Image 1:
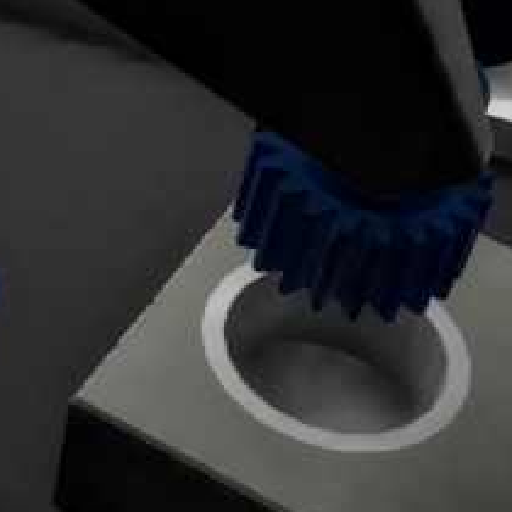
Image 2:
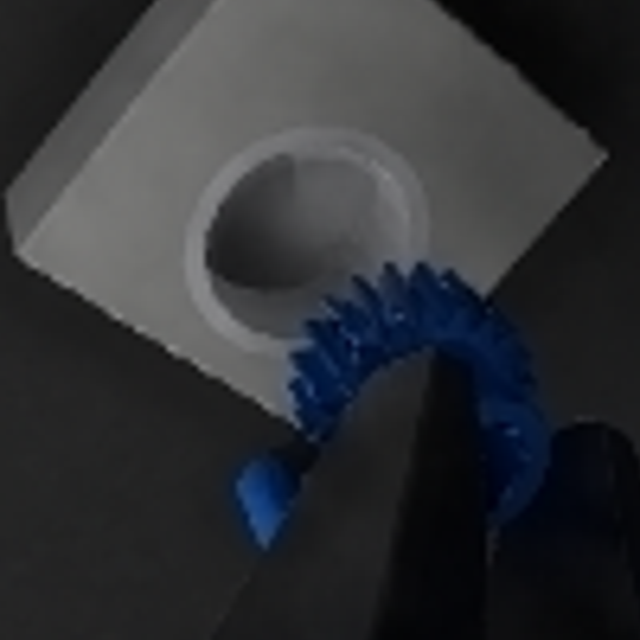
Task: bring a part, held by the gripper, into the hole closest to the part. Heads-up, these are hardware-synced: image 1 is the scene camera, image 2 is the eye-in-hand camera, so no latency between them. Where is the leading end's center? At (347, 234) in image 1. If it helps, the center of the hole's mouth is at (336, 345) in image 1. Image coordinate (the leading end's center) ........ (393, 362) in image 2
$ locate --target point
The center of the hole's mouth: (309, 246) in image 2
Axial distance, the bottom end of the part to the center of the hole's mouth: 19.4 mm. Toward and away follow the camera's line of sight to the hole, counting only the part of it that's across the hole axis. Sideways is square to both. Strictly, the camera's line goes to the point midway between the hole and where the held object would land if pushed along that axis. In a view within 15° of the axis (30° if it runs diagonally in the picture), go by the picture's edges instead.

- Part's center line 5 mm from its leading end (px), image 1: (360, 196)
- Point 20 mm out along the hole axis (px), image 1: (380, 205)
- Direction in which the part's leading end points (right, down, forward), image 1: [-0.14, 0.72, 0.68]
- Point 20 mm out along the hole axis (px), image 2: (365, 332)
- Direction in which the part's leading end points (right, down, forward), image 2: [-0.37, -0.46, 0.81]
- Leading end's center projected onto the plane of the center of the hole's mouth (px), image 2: (336, 276)
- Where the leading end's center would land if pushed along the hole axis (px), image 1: (305, 371)
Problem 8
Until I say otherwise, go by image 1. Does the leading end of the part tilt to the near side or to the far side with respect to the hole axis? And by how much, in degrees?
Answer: 1° to the far side
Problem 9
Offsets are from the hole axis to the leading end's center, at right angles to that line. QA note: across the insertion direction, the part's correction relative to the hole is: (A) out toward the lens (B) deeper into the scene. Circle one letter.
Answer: B
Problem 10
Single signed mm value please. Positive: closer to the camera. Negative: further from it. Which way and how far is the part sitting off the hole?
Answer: 4.8
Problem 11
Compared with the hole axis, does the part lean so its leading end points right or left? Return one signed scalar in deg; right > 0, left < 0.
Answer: -2
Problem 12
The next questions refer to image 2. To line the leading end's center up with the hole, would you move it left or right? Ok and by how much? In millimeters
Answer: 0.7 mm left
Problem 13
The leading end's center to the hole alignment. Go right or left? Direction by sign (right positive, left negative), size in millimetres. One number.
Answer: -0.7
